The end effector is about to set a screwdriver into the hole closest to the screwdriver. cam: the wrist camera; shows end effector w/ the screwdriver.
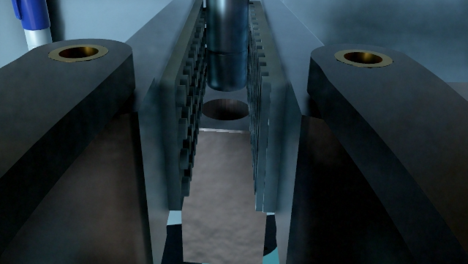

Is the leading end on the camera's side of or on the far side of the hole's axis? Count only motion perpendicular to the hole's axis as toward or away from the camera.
far side

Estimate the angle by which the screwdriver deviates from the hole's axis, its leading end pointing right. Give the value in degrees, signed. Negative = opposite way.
0.6

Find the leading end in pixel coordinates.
(226, 84)

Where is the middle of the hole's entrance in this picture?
(225, 108)

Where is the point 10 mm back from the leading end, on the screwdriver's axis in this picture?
(227, 48)

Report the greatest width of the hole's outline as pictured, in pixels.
50

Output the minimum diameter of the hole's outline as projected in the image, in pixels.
22

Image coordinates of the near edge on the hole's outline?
(225, 120)

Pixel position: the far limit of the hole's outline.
(225, 98)

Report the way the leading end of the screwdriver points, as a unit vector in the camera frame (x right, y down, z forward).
[-0.02, 0.87, 0.49]

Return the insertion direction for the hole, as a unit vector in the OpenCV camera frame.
[-0.03, 0.88, 0.48]

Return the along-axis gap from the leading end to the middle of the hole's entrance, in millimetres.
6.0

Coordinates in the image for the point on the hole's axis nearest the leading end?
(226, 88)

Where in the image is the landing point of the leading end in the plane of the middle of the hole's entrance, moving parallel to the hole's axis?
(226, 104)
